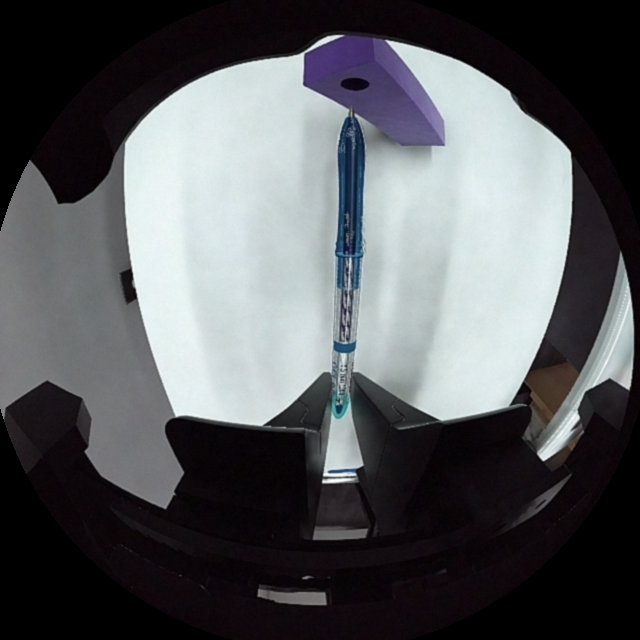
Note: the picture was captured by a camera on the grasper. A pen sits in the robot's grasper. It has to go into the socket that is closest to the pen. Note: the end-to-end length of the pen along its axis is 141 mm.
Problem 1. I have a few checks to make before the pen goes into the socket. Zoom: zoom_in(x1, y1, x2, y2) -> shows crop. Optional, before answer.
zoom_in(270, 30, 430, 190)
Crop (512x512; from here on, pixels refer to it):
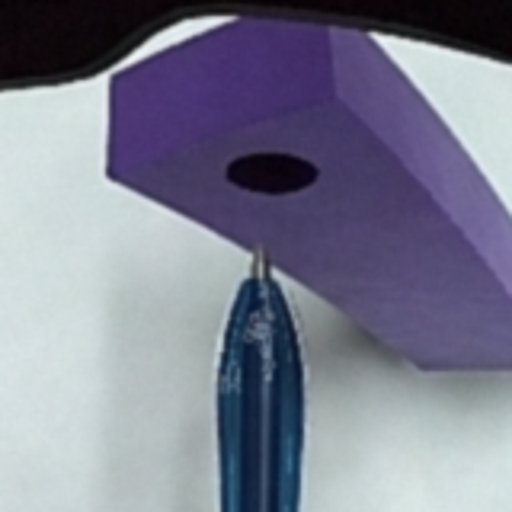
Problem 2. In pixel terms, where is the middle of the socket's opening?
[272, 174]
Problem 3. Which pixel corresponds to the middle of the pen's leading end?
[259, 242]
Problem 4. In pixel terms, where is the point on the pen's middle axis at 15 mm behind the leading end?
[260, 360]
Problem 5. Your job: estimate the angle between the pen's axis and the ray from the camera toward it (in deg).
63.3
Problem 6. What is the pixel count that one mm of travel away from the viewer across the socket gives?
4.0
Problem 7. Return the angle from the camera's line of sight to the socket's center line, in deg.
56.7
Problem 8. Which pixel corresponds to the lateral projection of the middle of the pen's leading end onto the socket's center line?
[274, 259]
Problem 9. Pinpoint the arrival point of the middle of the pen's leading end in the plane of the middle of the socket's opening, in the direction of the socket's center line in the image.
[257, 155]
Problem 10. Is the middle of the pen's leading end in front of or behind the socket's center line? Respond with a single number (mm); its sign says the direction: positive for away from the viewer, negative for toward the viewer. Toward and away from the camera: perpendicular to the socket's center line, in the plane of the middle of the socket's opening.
-4.5
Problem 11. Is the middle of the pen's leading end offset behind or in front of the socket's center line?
in front
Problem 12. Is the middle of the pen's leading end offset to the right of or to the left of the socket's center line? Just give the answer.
left
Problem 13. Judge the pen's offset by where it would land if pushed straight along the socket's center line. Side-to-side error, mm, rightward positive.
-1.6 mm
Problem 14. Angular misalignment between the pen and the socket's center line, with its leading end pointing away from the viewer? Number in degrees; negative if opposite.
-1.3
